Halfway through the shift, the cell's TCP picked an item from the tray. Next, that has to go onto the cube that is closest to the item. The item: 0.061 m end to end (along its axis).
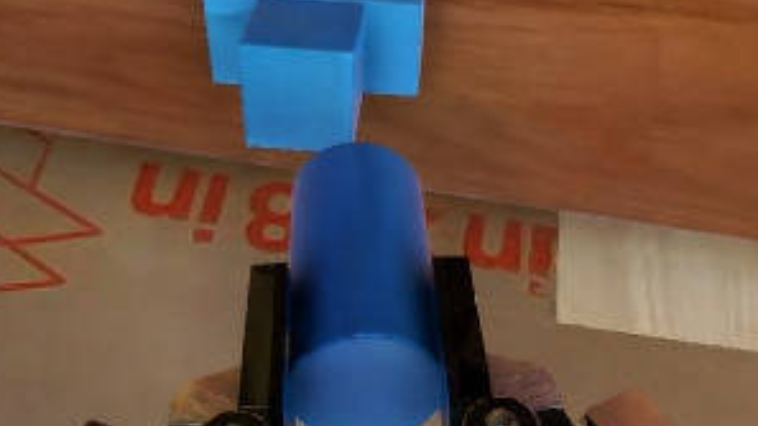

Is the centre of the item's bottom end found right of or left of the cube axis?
right
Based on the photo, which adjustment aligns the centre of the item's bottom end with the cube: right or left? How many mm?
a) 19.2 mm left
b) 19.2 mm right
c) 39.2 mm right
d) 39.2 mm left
a
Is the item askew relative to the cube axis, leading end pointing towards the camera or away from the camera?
away
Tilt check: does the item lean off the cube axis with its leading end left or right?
left
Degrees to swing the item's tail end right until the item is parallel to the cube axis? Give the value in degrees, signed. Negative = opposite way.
-7
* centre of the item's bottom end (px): (357, 194)
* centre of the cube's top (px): (296, 102)
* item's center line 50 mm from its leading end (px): (363, 349)
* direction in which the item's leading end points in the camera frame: [-0.07, -0.66, 0.75]
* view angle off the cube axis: 33 degrees
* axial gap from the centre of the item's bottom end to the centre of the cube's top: 33.7 mm
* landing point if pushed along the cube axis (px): (370, 116)
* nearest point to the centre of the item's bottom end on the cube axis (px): (274, 179)
